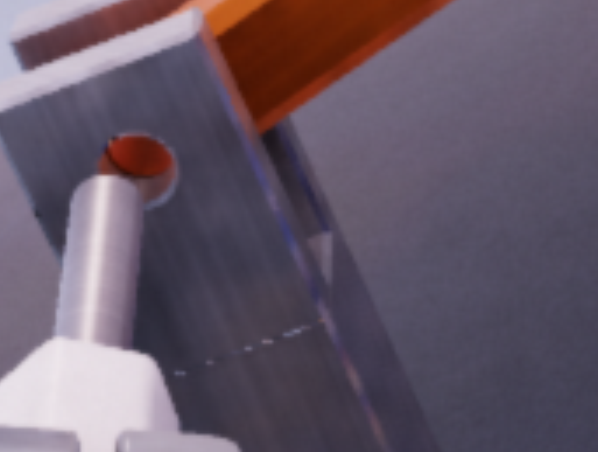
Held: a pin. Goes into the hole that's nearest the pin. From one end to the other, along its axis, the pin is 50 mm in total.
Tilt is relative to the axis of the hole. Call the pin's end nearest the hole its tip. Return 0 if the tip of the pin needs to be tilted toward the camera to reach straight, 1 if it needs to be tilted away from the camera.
1

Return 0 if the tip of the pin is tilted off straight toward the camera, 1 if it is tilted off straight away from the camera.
0

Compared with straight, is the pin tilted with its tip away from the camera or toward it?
It's tilted with its tip toward the camera.

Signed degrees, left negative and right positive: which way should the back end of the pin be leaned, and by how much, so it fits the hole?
-3°

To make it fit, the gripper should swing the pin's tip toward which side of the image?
Right

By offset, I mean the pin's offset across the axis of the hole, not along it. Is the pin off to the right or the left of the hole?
It's off to the left.

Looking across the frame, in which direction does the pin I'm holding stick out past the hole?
To the left.
